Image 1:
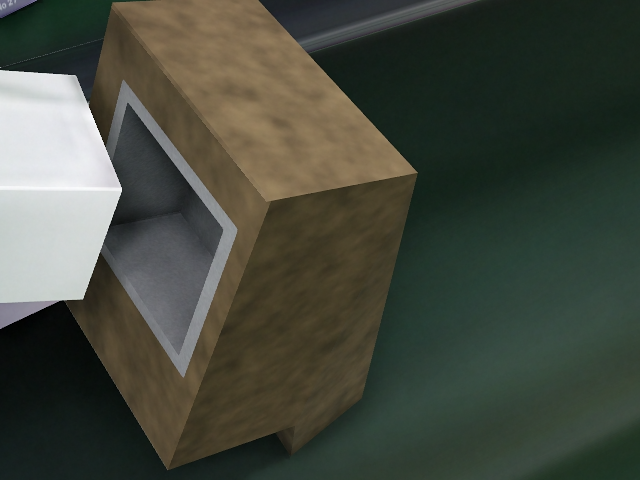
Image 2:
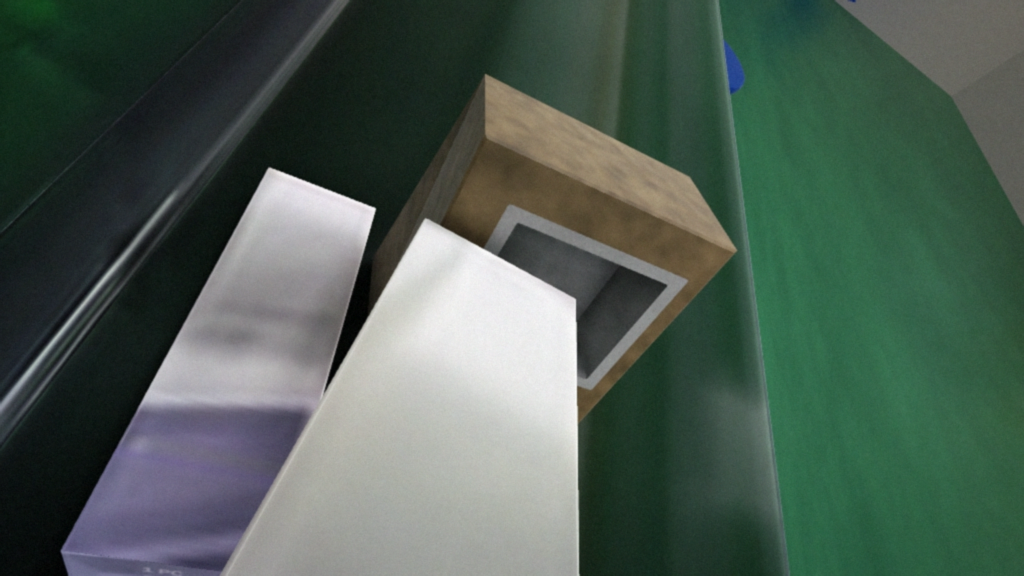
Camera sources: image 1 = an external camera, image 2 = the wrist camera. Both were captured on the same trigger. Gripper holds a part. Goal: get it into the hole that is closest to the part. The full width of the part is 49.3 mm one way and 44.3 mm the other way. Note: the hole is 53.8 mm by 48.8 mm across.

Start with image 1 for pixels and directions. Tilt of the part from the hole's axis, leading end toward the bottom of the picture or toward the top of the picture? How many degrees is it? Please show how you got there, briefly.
Leading end at (79, 187)
10 mm back along its center line: (45, 186)
If it were straight, that would be at (47, 192)
The difference has a component of 5.8 px toward the top of the picture
At about 3.49 px/mm, that's 5.8 / 3.49 = 1.7 mm
Its rear end leans asin(1.7 / 10) = 10° that way, so its leading end points toward the bottom of the picture
Answer: down, 10°

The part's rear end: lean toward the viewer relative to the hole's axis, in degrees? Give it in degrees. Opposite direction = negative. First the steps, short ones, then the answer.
Leading end at (79, 187)
10 mm back along its center line: (45, 186)
If it were straight, that would be at (47, 192)
The difference has a component of 1.2 px away from the viewer
At about 1.44 px/mm, that's 1.2 / 1.44 = 0.8 mm
Its rear end leans asin(0.8 / 10) = 5° that way, so its leading end points toward the viewer
Answer: -5

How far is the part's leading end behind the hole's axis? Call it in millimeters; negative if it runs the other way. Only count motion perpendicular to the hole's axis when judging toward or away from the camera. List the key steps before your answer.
Image 1: leading end at (79, 187), hole at (153, 229)
Image 2: leading end at (468, 314), hole at (556, 310)
Let g be the gap along the axis, d the offset away from image 1's camera, and s the offset downward in image 1
s ≈ -15.6 mm
In image 1 it looks 18.6 mm out along the axis: 0.88 g + 0.48 d + 0.01 s = 18.6
In image 2 it looks -26.5 mm across the axis (right is positive): -0.99 d + 0.16 s = -26.5
Solving: g = 8.1 mm, d = 24.2 mm
Answer: 24.2

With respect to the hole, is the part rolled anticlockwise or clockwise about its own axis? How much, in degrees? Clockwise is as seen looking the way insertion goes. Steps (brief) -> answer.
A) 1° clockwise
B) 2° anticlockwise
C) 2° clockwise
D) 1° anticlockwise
Across its leading end, its midline runs from (61, 240) to (97, 129)
Matched to the hole, that would run from (62, 242) to (97, 127)
So it's rolled about 2° clockwise
Answer: C

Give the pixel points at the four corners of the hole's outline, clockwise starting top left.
(127, 101), (223, 229), (178, 356), (94, 229)

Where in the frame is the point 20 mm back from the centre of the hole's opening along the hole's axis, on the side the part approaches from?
(88, 242)

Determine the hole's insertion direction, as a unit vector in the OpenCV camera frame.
[0.78, -0.18, 0.60]

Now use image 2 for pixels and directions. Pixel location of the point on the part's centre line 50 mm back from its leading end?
(431, 439)

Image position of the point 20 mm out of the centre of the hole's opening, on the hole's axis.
(563, 355)

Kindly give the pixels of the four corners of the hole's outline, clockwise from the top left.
(517, 222), (668, 285), (586, 379), (450, 334)

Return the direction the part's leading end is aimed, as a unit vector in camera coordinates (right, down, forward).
[0.10, -0.52, 0.85]

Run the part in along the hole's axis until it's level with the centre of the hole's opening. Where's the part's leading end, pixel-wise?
(468, 296)

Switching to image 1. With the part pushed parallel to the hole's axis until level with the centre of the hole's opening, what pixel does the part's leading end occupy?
(104, 182)

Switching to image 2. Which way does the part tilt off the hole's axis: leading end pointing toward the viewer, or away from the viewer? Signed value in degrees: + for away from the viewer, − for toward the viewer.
8

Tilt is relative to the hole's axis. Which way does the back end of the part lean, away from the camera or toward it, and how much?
Toward the camera, 8 degrees.
